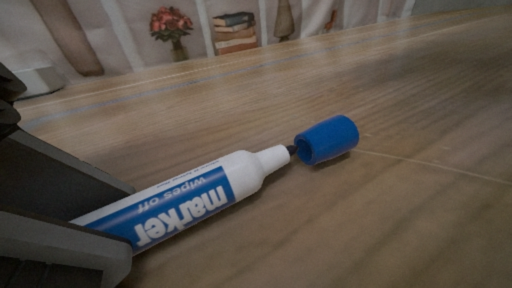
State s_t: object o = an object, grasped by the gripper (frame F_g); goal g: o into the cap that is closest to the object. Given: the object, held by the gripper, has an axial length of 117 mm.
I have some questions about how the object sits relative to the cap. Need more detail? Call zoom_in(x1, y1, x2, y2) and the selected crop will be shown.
zoom_in(230, 90, 330, 190)
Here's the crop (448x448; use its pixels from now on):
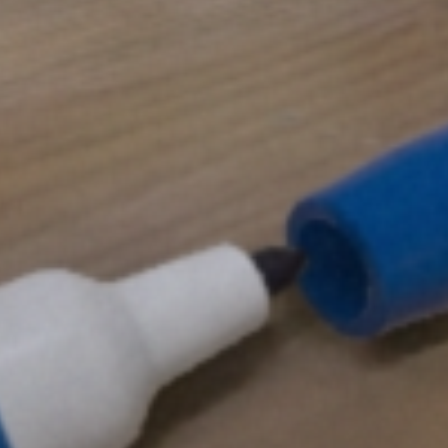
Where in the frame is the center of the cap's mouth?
(330, 269)
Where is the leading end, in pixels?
(310, 254)
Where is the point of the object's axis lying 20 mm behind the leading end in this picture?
(142, 333)
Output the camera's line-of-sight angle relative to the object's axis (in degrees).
59
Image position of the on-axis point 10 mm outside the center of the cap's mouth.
(246, 307)
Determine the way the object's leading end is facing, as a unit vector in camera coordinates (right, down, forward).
[0.87, -0.37, 0.32]
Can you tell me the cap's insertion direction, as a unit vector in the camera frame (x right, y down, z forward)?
[0.88, -0.35, 0.31]
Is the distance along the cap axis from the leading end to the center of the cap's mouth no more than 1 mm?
yes
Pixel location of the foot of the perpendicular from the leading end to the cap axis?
(330, 269)
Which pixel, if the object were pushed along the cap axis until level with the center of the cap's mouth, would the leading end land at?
(311, 254)
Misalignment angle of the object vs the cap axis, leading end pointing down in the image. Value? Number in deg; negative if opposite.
-1
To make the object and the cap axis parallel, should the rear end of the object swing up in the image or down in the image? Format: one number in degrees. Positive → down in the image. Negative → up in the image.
-1
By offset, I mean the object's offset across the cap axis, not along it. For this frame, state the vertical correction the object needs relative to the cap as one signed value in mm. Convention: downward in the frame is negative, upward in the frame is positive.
-2.2 mm
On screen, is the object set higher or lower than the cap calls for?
higher
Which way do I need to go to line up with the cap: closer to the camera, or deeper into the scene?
Closer to the camera.
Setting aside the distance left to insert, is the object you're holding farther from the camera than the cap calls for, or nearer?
Farther
